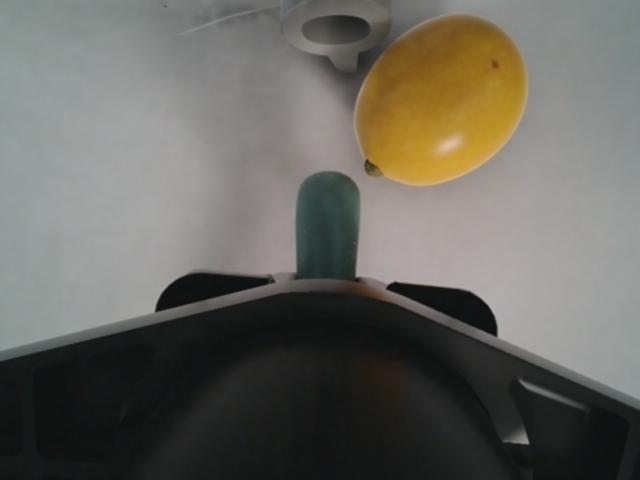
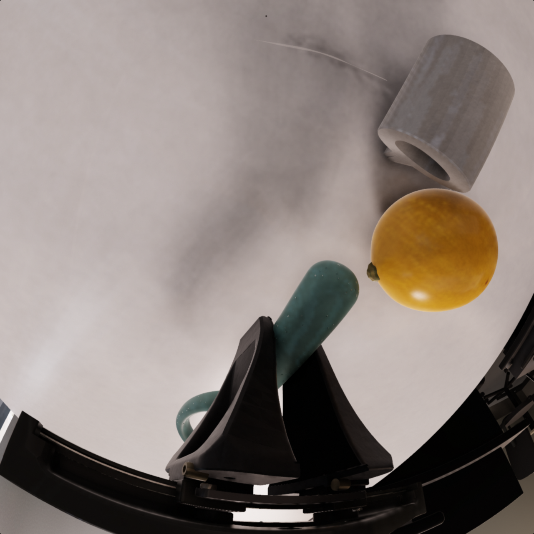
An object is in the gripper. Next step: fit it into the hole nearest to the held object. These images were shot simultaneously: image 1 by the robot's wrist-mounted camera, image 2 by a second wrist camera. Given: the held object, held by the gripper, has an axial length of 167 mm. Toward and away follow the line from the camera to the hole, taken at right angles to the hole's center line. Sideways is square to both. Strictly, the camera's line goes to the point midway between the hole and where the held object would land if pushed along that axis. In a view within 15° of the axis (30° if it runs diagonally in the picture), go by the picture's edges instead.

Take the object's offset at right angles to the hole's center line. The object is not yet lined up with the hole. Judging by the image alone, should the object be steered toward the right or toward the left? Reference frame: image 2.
Toward the right

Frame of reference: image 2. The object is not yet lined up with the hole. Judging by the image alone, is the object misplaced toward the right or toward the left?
Toward the left

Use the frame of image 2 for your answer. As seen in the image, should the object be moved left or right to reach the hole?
Right

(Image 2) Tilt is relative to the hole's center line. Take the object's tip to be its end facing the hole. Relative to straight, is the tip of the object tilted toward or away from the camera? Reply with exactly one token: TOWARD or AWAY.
AWAY

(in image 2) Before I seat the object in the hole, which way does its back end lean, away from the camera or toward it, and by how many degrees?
Toward the camera, by 5 degrees.

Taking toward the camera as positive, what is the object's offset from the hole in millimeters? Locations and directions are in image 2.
-0.9 mm
